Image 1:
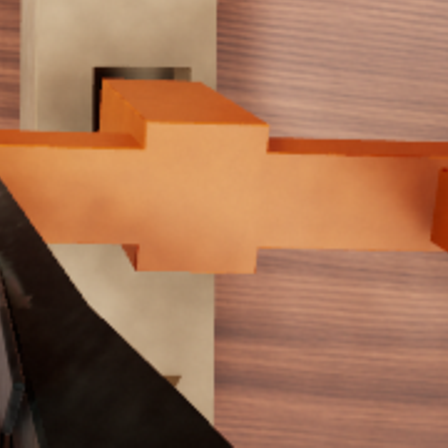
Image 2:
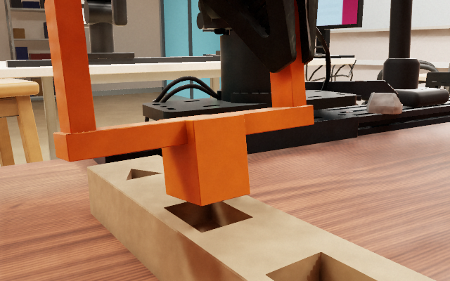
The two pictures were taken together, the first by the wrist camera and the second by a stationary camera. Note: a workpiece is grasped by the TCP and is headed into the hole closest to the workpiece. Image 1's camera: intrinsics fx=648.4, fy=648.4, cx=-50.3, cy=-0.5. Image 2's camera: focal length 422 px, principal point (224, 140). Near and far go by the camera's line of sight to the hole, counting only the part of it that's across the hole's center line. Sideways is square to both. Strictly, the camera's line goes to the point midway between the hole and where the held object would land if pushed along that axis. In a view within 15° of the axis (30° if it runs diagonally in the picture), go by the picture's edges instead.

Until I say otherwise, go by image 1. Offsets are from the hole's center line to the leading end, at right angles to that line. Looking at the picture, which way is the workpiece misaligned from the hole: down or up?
Down

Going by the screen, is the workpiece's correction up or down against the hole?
The correction is up on the screen.

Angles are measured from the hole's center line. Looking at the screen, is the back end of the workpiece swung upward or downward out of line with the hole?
downward
